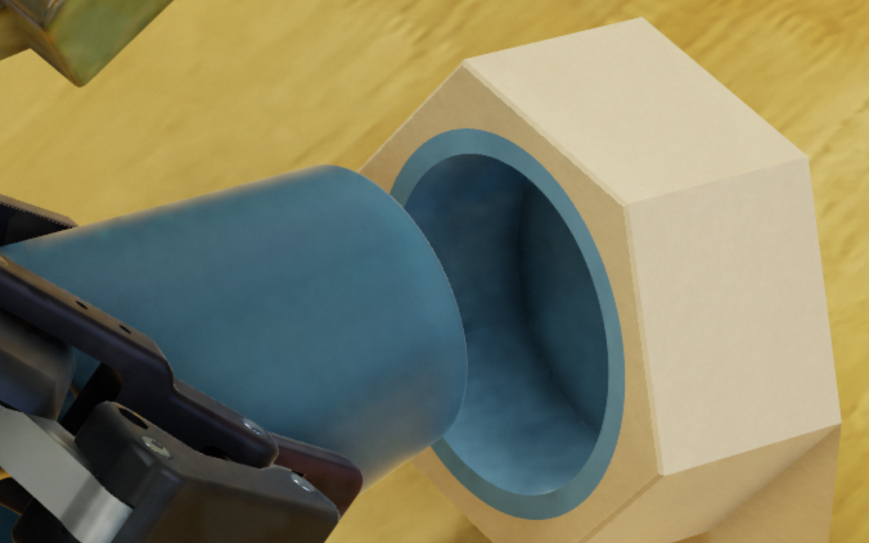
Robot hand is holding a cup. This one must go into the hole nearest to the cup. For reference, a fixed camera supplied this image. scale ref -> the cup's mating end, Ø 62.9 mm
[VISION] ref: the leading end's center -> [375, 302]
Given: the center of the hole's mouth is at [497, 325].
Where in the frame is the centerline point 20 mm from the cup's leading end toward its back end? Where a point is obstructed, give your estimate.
[289, 342]

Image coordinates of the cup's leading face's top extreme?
[318, 163]

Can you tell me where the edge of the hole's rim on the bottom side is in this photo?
[543, 494]

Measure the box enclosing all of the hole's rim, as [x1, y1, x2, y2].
[392, 153, 608, 494]

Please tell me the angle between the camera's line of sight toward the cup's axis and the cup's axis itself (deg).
59

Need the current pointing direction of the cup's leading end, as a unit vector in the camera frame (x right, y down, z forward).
[0.77, -0.36, 0.53]

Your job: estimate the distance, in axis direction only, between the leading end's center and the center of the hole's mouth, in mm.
24.0

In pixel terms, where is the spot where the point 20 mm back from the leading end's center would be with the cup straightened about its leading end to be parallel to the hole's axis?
[286, 326]

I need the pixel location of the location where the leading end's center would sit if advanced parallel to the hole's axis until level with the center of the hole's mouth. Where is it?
[479, 274]

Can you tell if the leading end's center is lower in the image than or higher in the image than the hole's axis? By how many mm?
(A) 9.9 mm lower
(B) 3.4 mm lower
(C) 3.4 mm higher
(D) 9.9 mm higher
D

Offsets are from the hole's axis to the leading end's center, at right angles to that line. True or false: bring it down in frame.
True

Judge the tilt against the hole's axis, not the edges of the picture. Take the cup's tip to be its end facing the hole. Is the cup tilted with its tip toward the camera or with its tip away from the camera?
It's tilted 2° with its tip toward the camera.

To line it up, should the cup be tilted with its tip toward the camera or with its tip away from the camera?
Tilt it 2° with its tip away from the camera.

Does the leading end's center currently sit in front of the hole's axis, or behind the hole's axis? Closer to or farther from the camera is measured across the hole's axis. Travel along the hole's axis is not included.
Behind

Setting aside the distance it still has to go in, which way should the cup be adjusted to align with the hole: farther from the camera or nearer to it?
Nearer
